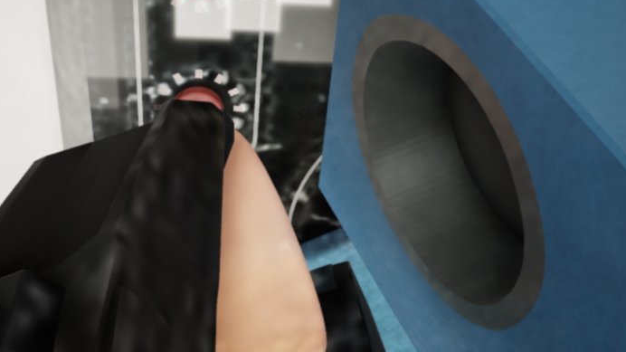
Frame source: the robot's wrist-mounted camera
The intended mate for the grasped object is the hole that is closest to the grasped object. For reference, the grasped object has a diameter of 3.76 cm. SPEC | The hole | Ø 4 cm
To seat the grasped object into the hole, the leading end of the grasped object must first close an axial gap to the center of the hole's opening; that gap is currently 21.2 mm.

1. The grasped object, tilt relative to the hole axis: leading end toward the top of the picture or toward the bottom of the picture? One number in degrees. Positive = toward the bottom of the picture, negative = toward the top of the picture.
-1
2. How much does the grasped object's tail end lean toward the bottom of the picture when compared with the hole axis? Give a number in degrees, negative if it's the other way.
+1
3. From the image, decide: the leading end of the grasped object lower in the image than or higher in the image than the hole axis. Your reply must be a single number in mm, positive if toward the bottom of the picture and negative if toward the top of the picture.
0
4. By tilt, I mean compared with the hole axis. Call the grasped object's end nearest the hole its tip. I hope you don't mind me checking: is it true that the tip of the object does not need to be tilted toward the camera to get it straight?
Yes
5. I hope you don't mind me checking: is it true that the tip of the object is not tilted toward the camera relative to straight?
No
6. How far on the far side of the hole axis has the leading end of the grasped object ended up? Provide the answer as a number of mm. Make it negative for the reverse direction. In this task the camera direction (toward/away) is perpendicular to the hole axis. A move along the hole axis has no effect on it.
+13
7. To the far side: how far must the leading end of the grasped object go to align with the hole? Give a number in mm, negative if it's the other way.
-13
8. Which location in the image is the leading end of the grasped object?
(280, 238)
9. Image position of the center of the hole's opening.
(431, 174)
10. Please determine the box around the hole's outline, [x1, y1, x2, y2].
[363, 40, 524, 305]
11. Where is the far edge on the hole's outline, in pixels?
(383, 194)
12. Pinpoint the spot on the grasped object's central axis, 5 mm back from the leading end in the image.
(250, 251)
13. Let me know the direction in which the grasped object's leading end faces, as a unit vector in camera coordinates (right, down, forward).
[0.90, -0.36, 0.23]
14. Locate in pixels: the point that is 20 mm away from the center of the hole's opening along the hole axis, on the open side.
(308, 224)
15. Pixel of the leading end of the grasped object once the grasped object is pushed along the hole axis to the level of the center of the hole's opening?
(399, 190)
